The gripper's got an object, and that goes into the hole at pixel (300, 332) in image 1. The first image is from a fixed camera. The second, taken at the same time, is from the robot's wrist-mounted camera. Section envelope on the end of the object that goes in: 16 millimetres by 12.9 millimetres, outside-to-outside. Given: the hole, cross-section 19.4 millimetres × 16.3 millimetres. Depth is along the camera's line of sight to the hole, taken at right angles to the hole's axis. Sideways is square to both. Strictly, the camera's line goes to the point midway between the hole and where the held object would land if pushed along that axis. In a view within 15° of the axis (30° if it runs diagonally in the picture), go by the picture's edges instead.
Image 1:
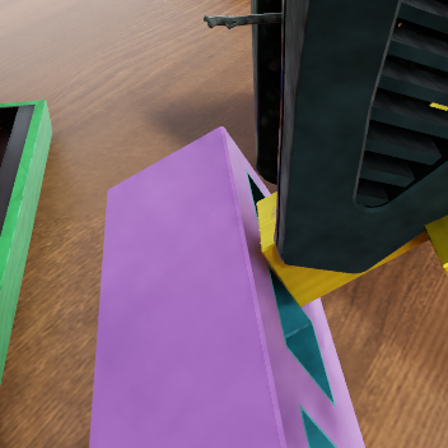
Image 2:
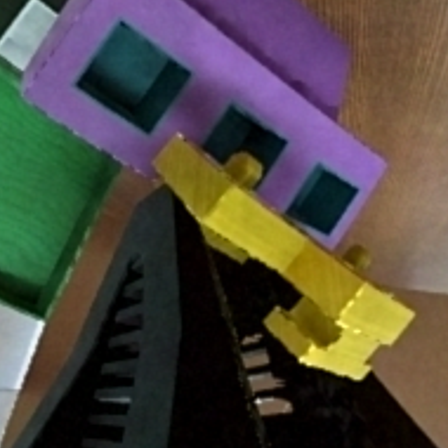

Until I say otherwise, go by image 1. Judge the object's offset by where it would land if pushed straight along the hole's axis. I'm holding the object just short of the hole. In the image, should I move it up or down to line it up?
down
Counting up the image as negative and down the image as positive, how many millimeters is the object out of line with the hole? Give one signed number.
-13.4 mm
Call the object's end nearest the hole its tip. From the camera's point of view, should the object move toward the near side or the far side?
Toward the far side.
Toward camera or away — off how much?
1.7 mm toward the camera.
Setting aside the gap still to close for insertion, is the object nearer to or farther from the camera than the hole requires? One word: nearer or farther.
nearer
